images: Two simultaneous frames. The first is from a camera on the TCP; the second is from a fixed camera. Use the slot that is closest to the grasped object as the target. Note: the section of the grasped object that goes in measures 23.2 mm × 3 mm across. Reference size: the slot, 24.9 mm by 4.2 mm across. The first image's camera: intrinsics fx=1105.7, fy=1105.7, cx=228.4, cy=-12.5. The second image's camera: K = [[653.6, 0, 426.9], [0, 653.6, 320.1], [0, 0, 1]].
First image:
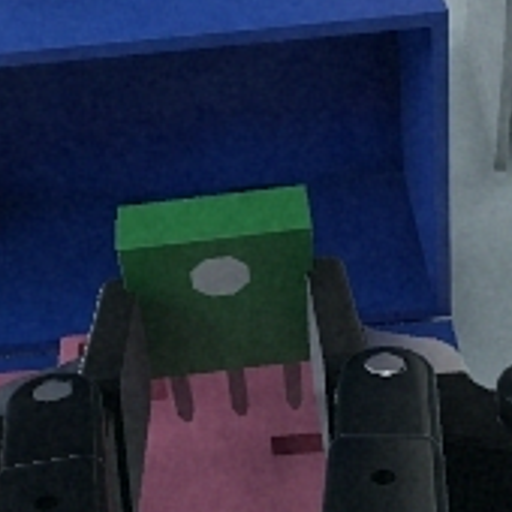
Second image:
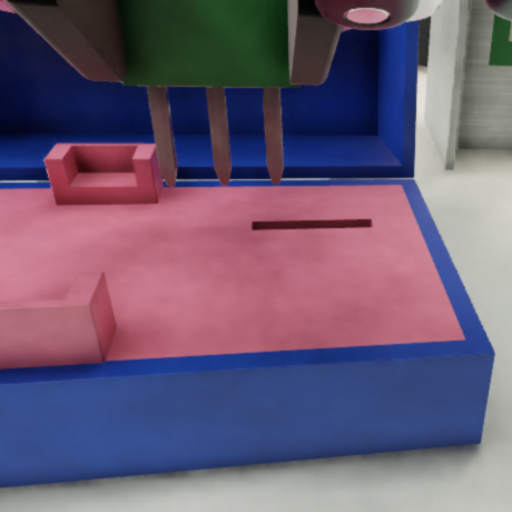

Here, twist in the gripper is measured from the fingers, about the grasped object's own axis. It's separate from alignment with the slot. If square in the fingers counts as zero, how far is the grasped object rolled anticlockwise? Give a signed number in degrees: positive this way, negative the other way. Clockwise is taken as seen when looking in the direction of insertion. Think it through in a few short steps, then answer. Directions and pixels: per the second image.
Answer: Across its leading end, its midline runs from (166, 186) to (280, 183)
Square in the fingers, that would run from (166, 185) to (280, 184)
So it's rolled about 2° anticlockwise
So: 2
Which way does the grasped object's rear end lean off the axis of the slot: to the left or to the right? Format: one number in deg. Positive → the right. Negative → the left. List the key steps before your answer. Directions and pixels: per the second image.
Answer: Leading end at (224, 184)
30 mm back along its center line: (208, 21)
If it were straight, that would be at (207, 21)
The difference has a component of 1.5 px to the right
At about 6.03 px/mm, that's 1.5 / 6.03 = 0.2 mm
Its rear end leans asin(0.2 / 30) = 0° that way
So: 0
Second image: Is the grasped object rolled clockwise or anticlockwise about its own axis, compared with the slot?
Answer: Anticlockwise
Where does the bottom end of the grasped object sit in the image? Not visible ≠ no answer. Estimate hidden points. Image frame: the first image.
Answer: (241, 413)
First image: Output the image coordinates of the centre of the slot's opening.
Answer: (337, 440)
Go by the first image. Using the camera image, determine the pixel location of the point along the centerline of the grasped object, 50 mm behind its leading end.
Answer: (215, 233)
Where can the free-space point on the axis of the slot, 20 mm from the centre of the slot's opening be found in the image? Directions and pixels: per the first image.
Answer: (333, 379)
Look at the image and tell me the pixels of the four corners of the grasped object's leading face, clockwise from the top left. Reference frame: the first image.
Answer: (183, 416), (299, 402), (300, 411), (183, 425)
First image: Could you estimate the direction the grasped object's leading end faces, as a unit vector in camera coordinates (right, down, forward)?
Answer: [0.09, 0.80, 0.60]
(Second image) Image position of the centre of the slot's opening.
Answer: (313, 224)
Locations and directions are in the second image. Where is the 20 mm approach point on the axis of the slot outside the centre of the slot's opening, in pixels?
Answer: (310, 129)
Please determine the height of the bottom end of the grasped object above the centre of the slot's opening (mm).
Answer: 8.0 mm
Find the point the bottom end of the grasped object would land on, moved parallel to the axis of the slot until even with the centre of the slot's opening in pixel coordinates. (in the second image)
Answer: (228, 221)
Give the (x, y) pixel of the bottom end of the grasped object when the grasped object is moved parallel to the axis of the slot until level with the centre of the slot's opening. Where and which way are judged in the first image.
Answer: (245, 437)
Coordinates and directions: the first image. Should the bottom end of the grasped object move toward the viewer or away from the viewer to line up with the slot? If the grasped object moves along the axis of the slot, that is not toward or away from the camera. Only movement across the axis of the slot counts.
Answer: Toward
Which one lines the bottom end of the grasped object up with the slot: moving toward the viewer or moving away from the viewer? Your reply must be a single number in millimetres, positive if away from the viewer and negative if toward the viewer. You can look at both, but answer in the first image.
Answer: -2.8
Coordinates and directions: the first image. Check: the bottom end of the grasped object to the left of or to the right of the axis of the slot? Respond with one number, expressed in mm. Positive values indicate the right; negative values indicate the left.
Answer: -17.0
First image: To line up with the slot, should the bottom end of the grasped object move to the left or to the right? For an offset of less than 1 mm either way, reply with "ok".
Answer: Right
